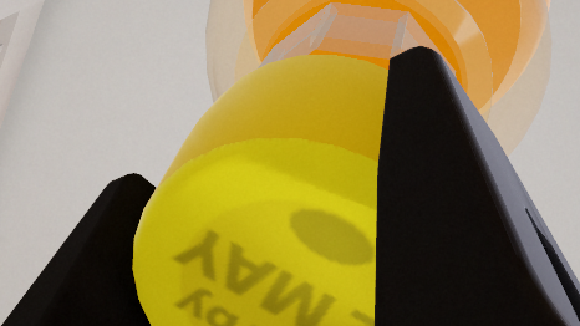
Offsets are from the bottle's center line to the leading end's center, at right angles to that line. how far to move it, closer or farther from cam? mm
closer, 3 mm

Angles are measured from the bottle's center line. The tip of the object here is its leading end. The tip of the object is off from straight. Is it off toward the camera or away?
toward

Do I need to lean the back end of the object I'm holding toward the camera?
Yes.
